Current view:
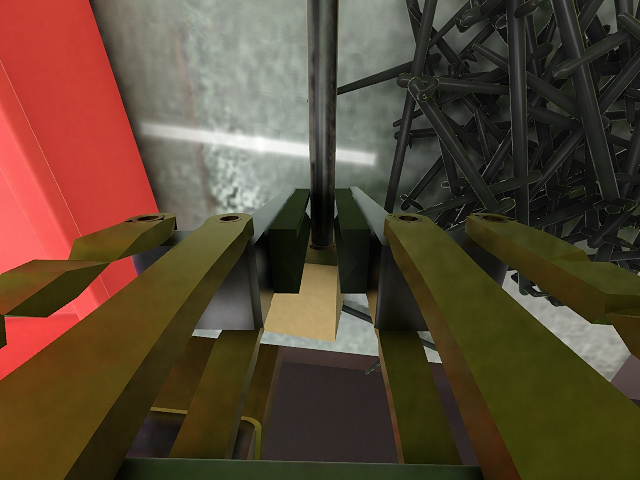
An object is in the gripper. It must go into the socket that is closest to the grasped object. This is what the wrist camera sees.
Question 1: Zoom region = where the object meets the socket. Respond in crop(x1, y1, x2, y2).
crop(250, 160, 370, 280)
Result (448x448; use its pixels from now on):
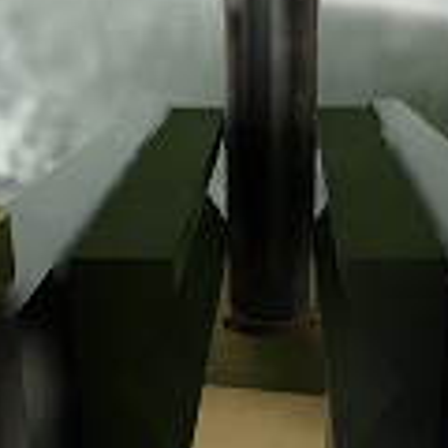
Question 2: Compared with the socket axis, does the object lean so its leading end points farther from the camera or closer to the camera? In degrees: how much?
3° farther
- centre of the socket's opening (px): (269, 322)
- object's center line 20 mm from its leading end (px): (270, 184)
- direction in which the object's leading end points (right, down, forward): [0.00, 0.91, 0.41]
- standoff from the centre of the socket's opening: 2.0 mm
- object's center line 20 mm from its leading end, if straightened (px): (271, 182)
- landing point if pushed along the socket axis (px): (270, 326)
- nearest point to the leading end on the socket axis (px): (269, 310)
